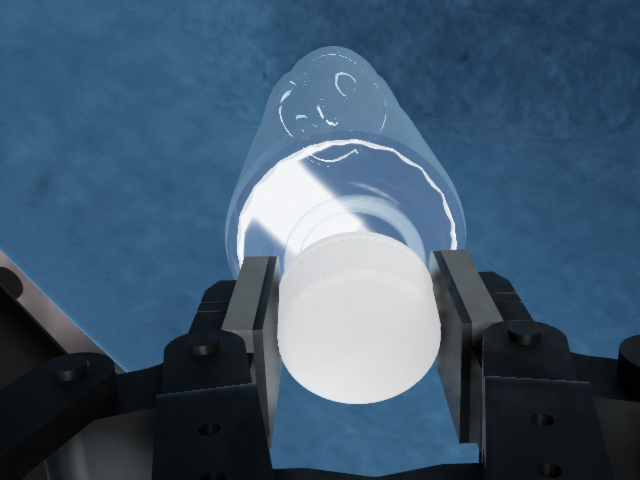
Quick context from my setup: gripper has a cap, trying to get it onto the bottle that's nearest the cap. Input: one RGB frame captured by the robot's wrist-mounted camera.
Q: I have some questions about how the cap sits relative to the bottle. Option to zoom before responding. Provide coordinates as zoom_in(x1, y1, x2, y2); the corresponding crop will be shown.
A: zoom_in(200, 110, 500, 410)
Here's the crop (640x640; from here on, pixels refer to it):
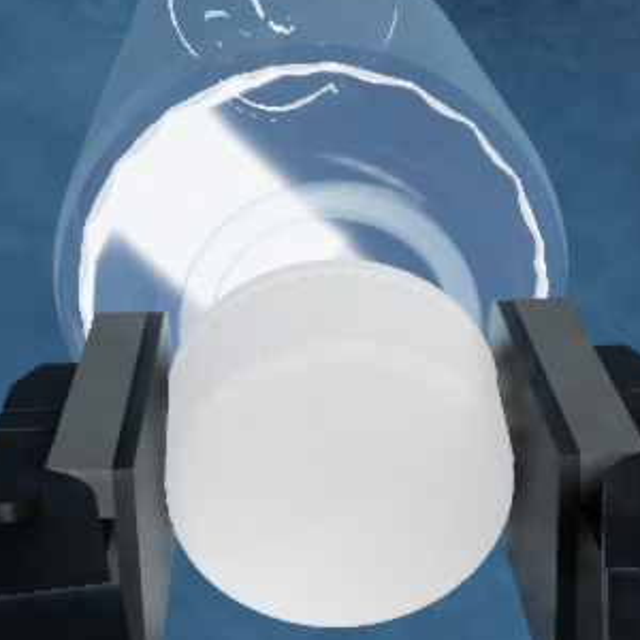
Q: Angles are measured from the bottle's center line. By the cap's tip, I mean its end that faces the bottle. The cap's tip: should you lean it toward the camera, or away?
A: away
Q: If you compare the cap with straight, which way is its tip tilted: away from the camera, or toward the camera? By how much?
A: Toward the camera, 9 degrees
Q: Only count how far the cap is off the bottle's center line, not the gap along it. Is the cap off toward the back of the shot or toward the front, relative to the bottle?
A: Toward the back
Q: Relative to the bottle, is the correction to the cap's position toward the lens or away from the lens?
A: Toward the lens
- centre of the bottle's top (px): (330, 337)
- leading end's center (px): (332, 405)
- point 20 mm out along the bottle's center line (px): (338, 416)
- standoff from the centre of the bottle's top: 12.8 mm
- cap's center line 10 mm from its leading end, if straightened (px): (336, 449)
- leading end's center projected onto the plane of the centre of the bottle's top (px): (327, 355)
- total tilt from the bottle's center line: 9 degrees
